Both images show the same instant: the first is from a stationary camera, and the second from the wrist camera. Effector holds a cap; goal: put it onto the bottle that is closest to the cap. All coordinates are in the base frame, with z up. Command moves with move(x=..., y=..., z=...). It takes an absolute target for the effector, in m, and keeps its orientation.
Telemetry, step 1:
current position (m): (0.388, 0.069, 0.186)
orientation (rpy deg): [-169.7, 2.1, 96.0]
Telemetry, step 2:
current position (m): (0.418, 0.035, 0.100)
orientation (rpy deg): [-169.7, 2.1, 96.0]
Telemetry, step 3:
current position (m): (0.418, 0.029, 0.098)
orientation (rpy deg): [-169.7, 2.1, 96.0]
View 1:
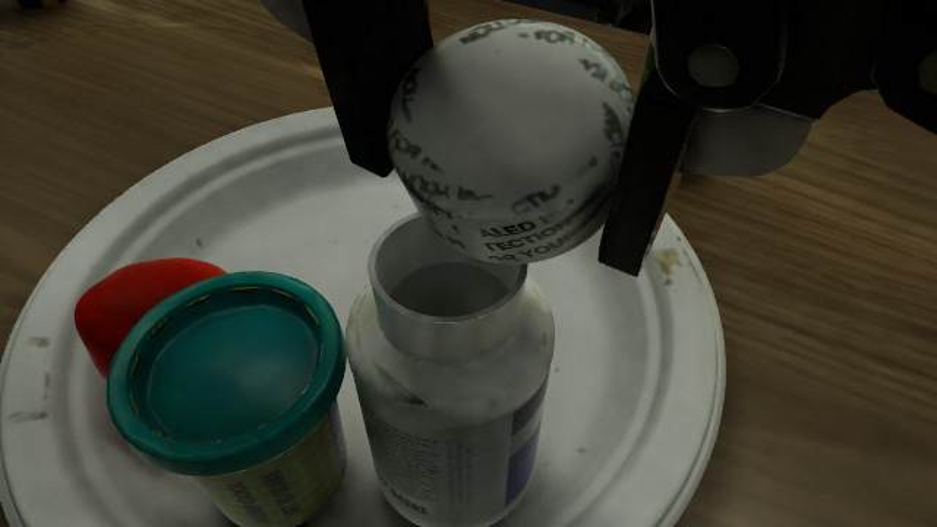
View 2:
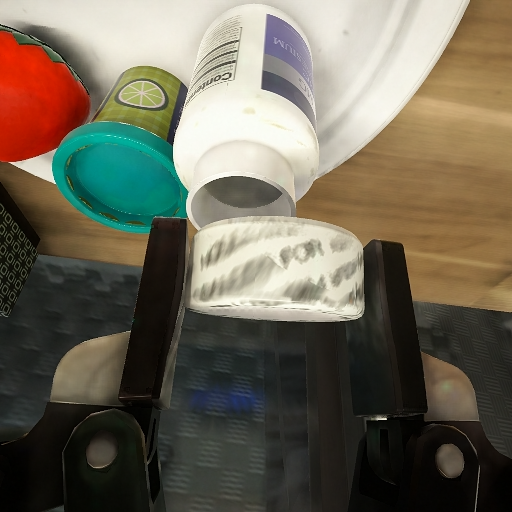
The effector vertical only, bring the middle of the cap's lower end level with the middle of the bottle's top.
move(x=0.418, y=0.029, z=0.081)
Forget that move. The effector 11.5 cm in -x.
move(x=0.303, y=0.029, z=0.098)
